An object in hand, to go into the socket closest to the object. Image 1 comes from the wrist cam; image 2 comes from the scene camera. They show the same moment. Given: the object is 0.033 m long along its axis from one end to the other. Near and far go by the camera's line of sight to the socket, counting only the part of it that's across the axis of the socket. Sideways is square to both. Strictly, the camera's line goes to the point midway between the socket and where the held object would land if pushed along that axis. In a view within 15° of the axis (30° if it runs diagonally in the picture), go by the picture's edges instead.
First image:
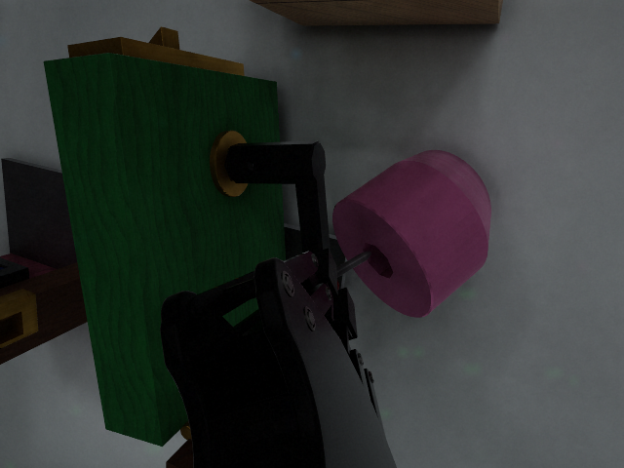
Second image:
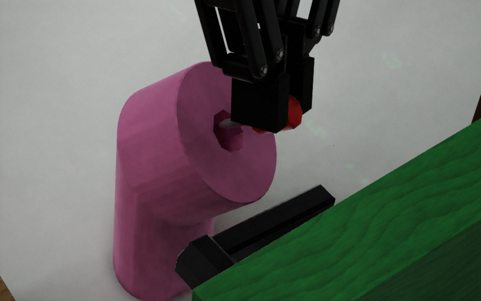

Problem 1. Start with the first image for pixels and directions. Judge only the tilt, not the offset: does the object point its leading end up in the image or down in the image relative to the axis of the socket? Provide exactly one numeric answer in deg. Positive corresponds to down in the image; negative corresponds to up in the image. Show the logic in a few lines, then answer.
Leading end at (371,252)
10 mm back along its center line: (348,265)
If it were straight, that would be at (350,267)
The difference has a component of 3.0 px up in the image
At about 2.75 px/mm, that's 3.0 / 2.75 = 1.1 mm
Its tail end leans asin(1.1 / 10) = 6° that way, so its leading end points down in the image
Answer: 6

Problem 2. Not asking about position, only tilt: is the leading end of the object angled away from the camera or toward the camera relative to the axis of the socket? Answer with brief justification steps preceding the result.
Leading end at (371,252)
10 mm back along its center line: (348,265)
If it were straight, that would be at (350,267)
The difference has a component of 1.3 px away from the camera
At about 0.97 px/mm, that's 1.3 / 0.97 = 1.3 mm
Its tail end leans asin(1.3 / 10) = 7° that way, so its leading end points toward the camera
Answer: Toward

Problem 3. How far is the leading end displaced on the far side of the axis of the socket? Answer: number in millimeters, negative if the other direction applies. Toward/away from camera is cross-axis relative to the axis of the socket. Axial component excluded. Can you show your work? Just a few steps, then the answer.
The first image: leading end at (371,252), socket at (377,260)
The second image: leading end at (219,125), socket at (228,131)
Let g be the gap along the axis, d the offset away from the first image's camera, and s the offset downward in the first image
s ≈ -3.9 mm
In the first image it looks -0.1 mm out along the axis: 0.91 g + 0.41 d + 0.01 s = -0.1
In the second image it looks -3.4 mm across the axis (down is positive): 0.77 d - 0.63 s = -3.4
Solving: g = 3.4 mm, d = -7.6 mm
Answer: -7.6

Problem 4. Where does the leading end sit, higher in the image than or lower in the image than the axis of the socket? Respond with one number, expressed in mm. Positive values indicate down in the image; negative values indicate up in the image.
-3.9
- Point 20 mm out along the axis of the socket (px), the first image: (338,290)
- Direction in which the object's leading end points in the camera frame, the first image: [0.85, -0.49, 0.19]
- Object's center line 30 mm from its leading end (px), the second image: (287,112)
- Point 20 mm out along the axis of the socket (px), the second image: (269,114)
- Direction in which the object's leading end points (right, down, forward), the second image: [-0.79, 0.13, 0.60]
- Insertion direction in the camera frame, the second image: [-0.74, 0.29, 0.61]
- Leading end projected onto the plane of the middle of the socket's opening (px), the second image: (212,128)
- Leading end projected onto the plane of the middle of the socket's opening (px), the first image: (377,247)

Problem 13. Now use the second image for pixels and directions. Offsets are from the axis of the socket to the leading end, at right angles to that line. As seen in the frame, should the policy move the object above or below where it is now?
Below

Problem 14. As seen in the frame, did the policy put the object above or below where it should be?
Above
